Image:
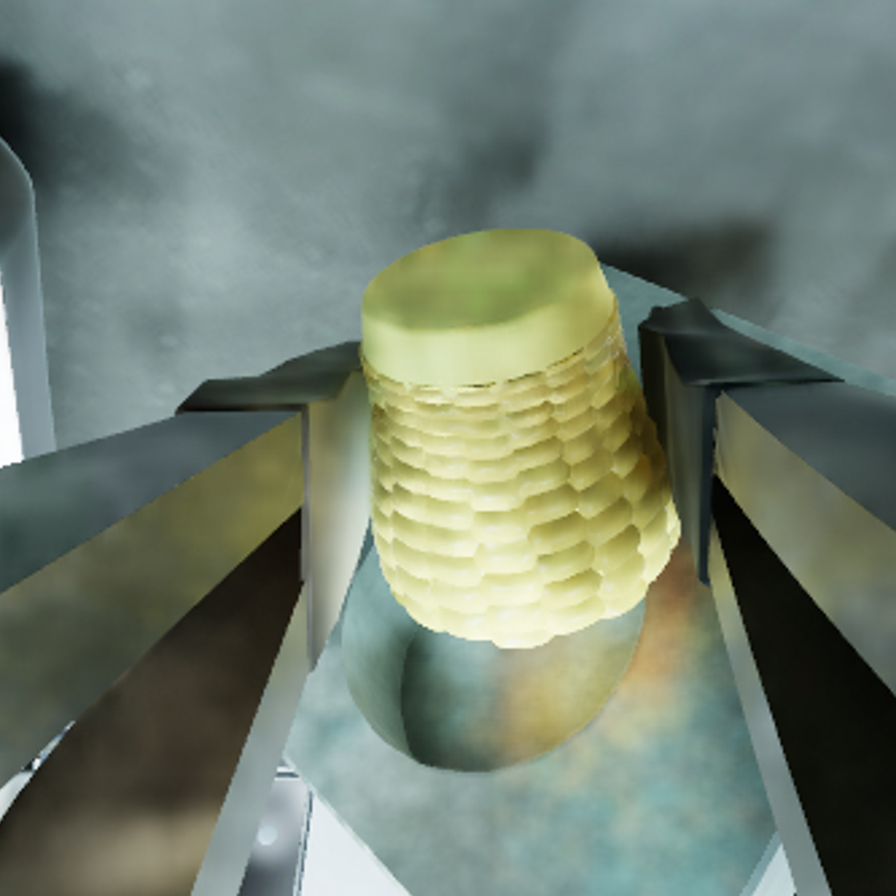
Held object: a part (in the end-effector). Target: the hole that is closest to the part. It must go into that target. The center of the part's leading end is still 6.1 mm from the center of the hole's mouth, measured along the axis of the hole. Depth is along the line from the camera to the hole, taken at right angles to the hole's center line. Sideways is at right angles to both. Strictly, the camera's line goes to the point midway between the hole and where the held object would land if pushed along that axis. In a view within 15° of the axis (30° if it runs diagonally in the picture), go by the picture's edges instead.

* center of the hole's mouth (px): x=489, y=600
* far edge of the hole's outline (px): x=434, y=489

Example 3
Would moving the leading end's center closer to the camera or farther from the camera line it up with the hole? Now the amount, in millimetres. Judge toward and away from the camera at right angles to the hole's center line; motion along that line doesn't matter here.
1.8 mm closer

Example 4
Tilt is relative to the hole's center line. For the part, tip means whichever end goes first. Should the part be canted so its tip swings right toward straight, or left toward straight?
Right

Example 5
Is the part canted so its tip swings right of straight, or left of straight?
Left
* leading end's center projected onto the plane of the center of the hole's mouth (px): x=542, y=554

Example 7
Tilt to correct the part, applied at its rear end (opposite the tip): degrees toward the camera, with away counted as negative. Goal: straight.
15°

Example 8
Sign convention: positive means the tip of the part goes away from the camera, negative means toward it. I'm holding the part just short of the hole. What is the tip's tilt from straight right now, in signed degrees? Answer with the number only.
-15
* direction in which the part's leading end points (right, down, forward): [0.15, 0.89, 0.44]

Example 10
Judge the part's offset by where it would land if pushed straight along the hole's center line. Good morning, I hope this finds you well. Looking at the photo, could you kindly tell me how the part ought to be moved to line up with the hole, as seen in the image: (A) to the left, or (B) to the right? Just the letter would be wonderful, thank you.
A

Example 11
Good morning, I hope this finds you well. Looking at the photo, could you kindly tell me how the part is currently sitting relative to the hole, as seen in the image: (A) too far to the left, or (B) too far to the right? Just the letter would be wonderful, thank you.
B
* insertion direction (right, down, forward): [0.22, 0.69, 0.69]
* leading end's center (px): x=532, y=531
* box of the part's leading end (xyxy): [386, 442, 679, 653]
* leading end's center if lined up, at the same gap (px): x=476, y=579
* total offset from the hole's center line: 9.1 mm
